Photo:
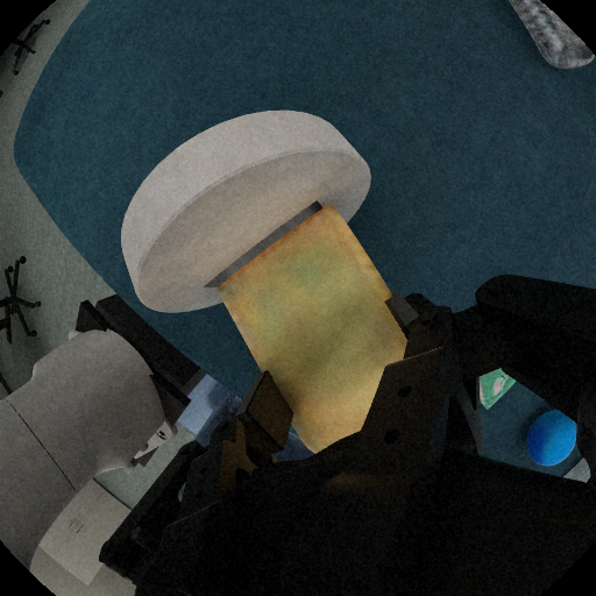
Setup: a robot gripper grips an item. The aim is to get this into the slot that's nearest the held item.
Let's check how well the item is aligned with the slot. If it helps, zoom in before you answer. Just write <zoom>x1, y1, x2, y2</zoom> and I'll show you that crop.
<zoom>100, 120, 420, 440</zoom>
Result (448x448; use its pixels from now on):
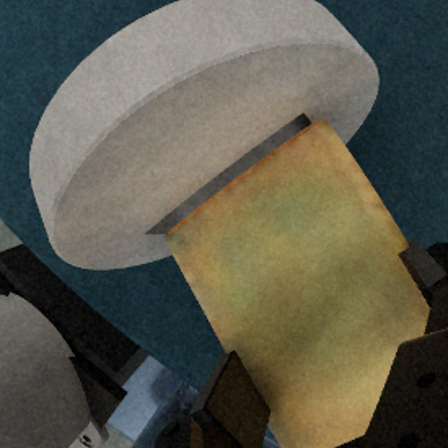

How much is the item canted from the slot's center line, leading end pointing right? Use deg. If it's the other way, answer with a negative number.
-1

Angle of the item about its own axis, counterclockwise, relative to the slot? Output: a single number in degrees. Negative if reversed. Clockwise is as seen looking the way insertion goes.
-1

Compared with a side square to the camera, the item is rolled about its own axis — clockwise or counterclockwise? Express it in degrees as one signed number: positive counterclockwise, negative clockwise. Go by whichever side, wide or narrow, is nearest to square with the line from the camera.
14

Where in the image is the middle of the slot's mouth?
(228, 180)

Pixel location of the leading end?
(244, 177)

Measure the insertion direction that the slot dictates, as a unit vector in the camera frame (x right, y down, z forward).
[-0.50, -0.85, 0.14]

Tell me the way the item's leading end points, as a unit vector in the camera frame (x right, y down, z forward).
[-0.52, -0.85, 0.12]

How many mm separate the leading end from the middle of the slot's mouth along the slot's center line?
2.2 mm

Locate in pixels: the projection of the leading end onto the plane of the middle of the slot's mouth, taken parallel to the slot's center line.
(241, 172)

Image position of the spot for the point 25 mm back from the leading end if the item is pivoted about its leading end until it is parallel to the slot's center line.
(281, 240)

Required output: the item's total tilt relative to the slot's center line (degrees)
1 degree
